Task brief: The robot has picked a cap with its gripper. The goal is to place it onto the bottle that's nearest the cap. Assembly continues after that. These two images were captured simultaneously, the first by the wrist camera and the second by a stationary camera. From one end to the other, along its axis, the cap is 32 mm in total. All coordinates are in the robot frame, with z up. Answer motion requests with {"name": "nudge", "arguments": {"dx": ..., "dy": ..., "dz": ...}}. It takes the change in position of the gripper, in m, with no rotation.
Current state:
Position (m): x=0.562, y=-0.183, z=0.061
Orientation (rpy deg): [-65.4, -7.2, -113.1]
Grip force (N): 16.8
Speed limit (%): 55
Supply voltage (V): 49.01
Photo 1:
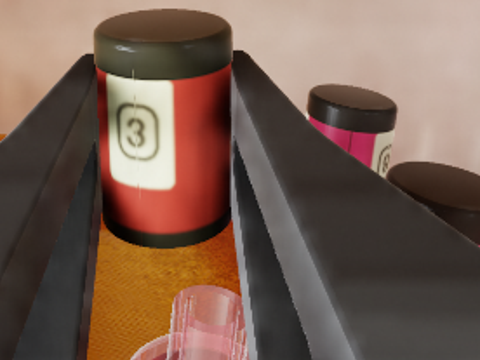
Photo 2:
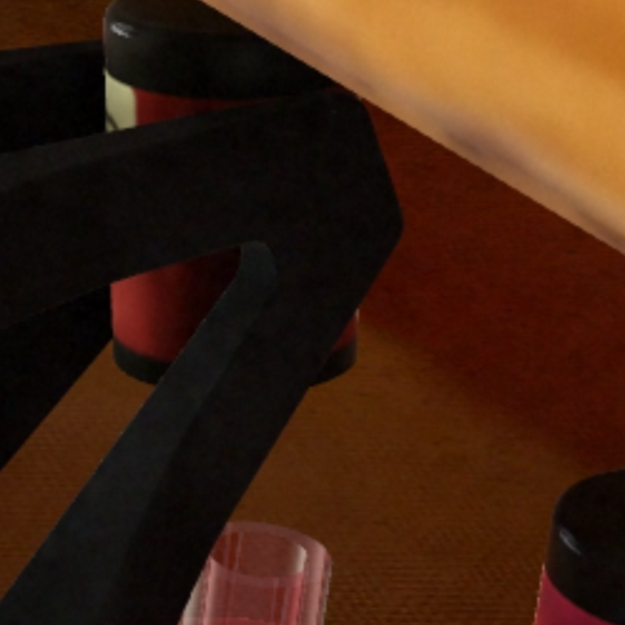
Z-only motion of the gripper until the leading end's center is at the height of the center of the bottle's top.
{"name": "nudge", "arguments": {"dx": 0.000, "dy": 0.000, "dz": -0.015}}

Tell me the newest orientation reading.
[-65.4, -7.2, -113.1]
